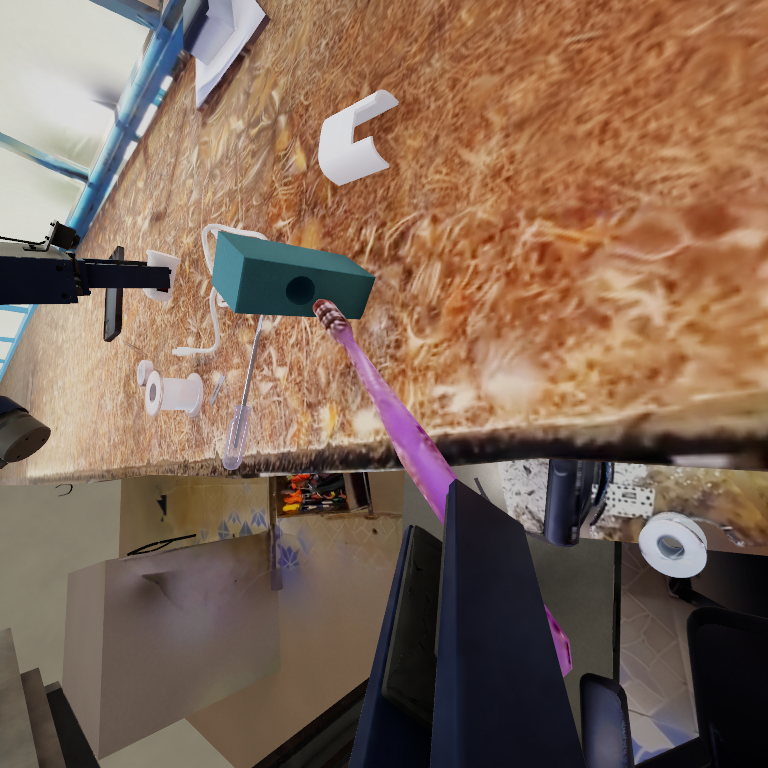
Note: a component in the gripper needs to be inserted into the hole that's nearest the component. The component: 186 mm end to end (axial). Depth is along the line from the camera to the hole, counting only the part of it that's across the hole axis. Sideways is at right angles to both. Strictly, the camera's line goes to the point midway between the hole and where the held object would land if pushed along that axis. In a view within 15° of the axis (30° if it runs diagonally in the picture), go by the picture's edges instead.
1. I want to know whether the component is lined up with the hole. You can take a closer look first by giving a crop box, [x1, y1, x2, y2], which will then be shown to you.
[260, 240, 400, 380]
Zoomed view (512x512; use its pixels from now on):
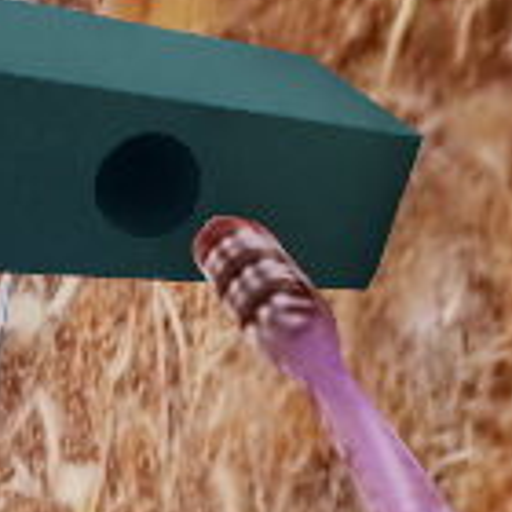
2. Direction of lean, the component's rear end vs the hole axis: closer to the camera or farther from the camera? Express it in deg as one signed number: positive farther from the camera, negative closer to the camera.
-3
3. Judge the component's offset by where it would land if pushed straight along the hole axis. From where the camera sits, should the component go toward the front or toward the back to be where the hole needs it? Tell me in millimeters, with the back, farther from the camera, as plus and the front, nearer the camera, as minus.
-4 mm
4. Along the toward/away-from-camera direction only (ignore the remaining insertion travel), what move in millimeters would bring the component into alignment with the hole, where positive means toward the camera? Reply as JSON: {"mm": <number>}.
{"mm": 4}
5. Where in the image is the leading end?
x=224, y=233
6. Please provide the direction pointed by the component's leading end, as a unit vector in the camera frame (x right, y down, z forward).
[-0.46, -0.66, 0.60]
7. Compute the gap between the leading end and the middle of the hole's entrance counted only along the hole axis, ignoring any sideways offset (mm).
17 mm
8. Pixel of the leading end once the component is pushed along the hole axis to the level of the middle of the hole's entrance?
x=174, y=188
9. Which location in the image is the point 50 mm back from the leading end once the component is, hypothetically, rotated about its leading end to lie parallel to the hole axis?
x=408, y=400
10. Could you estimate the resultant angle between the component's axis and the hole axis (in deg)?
10 deg
